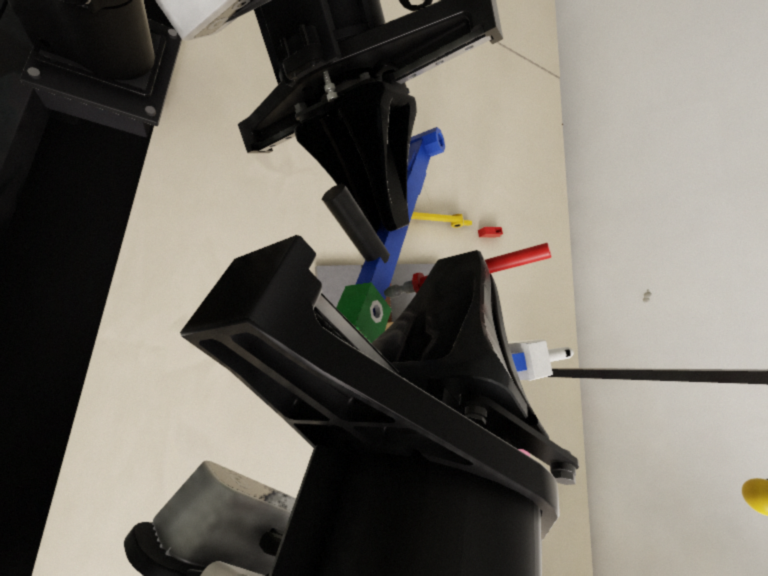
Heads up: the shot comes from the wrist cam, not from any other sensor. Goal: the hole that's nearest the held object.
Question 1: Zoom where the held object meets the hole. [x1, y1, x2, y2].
[350, 260, 450, 360]
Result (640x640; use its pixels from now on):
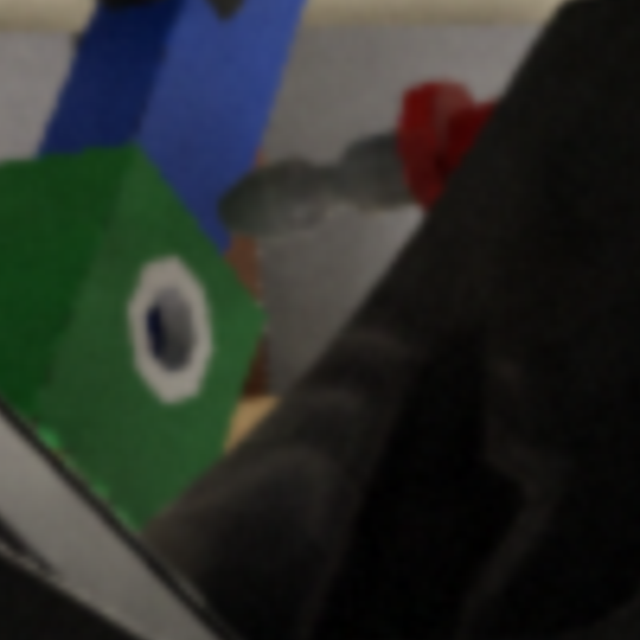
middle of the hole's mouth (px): (170, 329)
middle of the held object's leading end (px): (225, 214)
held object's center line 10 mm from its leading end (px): (334, 186)
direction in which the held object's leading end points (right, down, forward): [-0.84, 0.23, 0.49]
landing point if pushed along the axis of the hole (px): (191, 218)
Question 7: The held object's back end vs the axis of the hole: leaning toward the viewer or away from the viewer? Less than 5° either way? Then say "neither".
neither
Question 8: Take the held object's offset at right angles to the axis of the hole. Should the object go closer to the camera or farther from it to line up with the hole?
Closer
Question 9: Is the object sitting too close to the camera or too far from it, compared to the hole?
Too far
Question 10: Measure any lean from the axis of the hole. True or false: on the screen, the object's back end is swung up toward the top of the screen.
True
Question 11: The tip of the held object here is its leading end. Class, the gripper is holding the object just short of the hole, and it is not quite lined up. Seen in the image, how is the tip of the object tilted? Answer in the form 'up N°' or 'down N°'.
down 7°
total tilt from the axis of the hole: 7°
